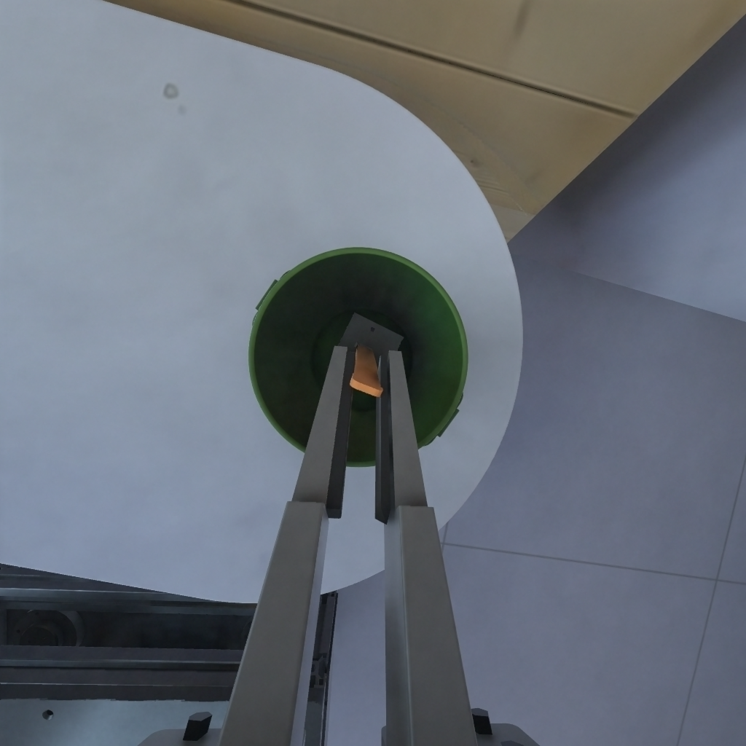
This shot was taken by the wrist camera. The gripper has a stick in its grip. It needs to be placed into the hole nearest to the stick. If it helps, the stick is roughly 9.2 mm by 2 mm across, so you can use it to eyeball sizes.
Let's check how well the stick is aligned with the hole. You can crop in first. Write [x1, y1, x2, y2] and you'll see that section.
[330, 300, 430, 400]
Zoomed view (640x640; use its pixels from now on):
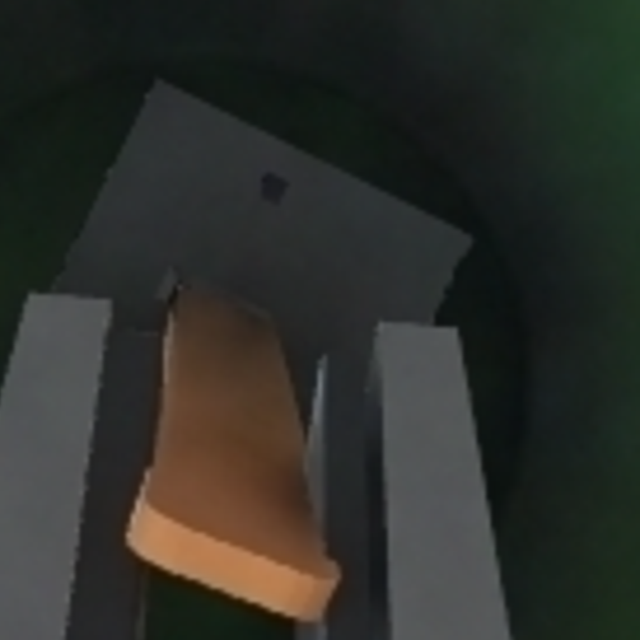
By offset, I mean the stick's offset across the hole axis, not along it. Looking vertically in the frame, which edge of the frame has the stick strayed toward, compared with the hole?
The bottom edge
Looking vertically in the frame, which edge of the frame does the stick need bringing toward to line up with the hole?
The top edge
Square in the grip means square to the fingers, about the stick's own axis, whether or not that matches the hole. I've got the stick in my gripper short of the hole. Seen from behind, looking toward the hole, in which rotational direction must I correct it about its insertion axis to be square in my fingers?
Counter-clockwise
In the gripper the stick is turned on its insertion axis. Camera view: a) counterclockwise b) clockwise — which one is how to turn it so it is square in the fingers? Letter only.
a
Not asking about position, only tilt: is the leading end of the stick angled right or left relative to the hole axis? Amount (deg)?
0 degrees
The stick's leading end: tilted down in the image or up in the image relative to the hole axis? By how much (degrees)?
12 degrees up
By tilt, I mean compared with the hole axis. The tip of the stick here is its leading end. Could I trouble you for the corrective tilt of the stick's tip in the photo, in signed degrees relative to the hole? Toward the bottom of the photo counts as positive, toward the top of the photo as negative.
+12°
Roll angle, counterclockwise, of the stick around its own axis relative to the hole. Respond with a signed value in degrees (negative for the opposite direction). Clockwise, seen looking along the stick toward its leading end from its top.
4
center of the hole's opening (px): (214, 305)
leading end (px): (223, 313)
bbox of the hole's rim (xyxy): [155, 263, 273, 347]
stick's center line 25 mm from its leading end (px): (225, 362)
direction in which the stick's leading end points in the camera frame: [-0.04, -0.25, 0.97]
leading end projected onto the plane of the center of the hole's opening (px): (223, 314)
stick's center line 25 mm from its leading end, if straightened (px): (225, 294)
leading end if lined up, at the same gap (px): (214, 304)
